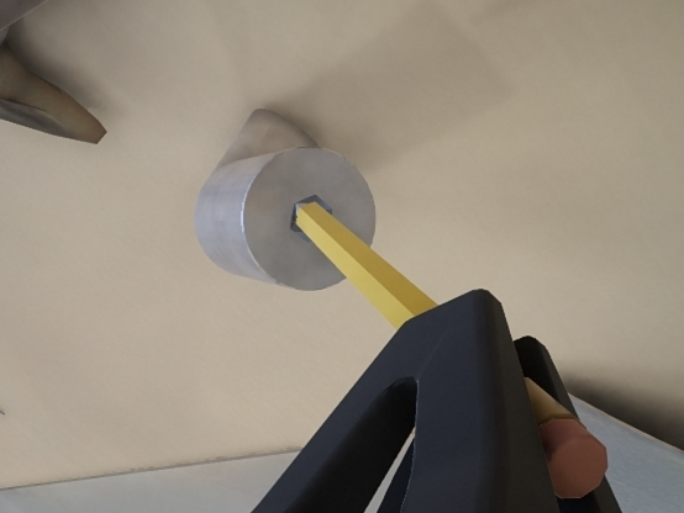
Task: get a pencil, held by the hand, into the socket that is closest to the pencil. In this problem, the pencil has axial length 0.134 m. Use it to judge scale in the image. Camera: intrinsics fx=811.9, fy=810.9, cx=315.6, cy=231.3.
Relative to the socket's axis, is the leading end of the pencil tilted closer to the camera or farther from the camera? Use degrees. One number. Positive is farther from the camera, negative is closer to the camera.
8.7
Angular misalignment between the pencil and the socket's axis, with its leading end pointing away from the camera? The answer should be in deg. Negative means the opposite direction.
8.7
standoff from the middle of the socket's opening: 3 mm
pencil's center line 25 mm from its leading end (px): [319, 225]
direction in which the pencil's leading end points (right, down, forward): [-0.22, -0.22, 0.95]
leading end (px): [297, 204]
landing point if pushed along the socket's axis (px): [293, 204]
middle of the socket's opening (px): [311, 218]
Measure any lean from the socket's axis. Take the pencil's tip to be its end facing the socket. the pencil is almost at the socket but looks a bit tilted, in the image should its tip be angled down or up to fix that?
its tip should be angled down.
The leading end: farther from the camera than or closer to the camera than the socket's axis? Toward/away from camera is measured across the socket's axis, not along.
closer
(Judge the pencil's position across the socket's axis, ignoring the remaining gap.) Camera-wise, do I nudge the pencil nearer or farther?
farther
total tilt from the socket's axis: 14.4°
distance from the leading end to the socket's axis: 6 mm
